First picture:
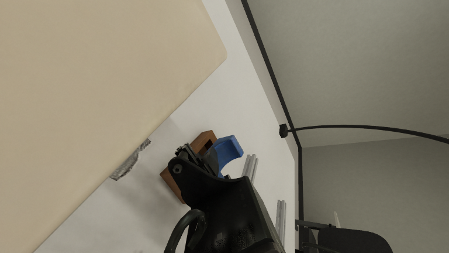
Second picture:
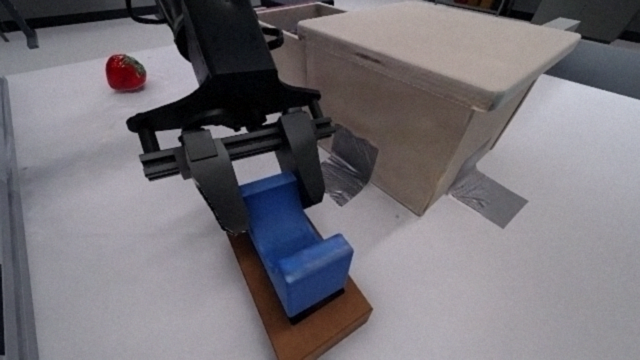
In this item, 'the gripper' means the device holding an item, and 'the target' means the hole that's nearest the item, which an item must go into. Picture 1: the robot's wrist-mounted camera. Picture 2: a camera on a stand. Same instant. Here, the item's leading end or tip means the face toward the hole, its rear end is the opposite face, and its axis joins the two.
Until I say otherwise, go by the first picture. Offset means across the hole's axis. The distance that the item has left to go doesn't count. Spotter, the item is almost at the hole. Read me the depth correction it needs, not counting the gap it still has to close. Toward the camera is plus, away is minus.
+2.4 mm
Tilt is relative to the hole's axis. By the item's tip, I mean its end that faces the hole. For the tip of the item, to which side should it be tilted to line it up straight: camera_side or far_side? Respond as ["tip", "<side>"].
["tip", "camera_side"]
